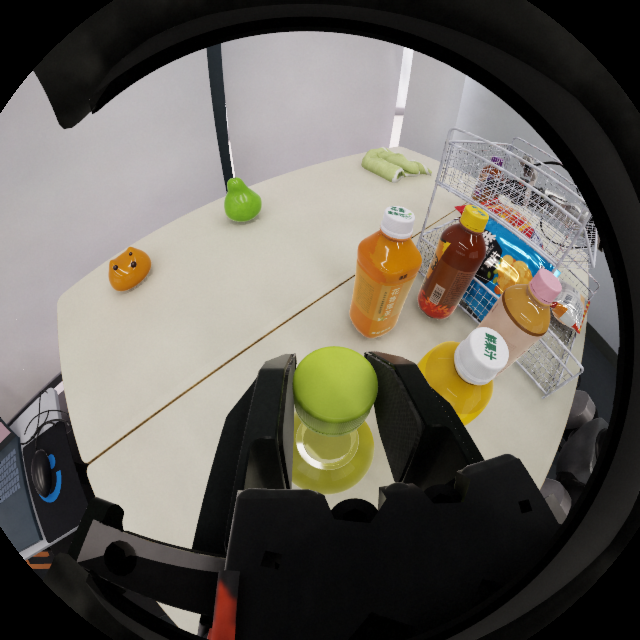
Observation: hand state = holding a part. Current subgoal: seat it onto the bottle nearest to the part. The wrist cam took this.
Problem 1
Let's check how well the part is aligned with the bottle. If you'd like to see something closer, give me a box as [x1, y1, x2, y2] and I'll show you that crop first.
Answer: [270, 330, 420, 480]
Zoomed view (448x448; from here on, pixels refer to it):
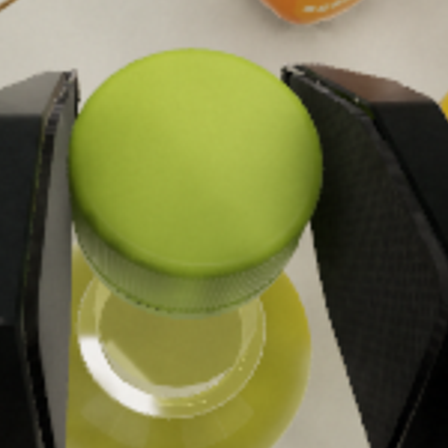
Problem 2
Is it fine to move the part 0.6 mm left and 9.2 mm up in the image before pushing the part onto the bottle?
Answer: Not yet. That move goes the wrong way. Tilt the part's back end 4° down in the image, pivoting on its leading end. Shift the part 0.6 mm left and 9.2 mm down in the image. Then push it straight on.
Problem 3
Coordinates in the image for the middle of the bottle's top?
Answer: [176, 308]
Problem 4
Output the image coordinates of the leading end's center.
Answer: [186, 212]
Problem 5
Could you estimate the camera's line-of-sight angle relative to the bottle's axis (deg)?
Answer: 12°
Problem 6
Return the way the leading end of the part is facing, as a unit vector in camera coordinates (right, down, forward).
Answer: [-0.02, 0.64, 0.77]
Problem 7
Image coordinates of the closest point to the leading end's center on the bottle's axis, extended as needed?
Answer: [183, 279]
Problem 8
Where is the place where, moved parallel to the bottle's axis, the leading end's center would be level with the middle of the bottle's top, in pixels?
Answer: [180, 249]
